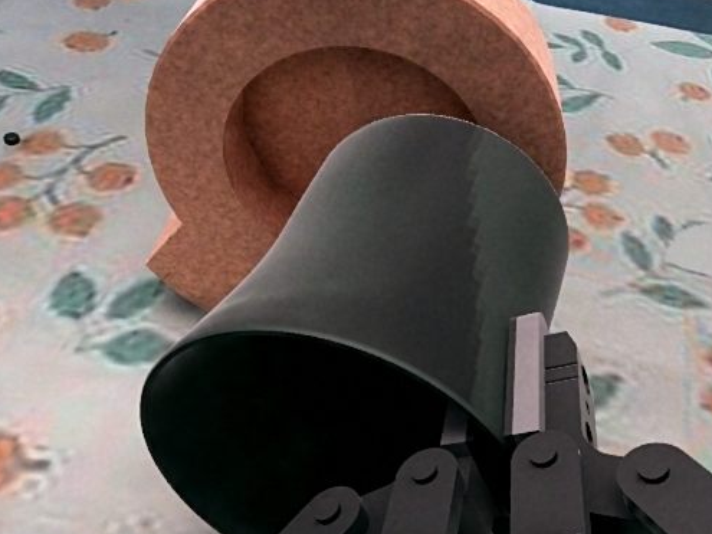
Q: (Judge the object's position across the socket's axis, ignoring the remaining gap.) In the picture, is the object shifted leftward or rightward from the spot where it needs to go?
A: It's shifted rightward.
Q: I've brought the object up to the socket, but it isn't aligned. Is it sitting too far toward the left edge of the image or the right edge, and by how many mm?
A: The right edge, 29 mm
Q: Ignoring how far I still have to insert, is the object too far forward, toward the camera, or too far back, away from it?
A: It's too far back.
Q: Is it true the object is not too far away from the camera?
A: No
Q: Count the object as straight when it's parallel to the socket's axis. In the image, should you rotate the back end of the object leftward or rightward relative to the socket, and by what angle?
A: Rightward, 12°
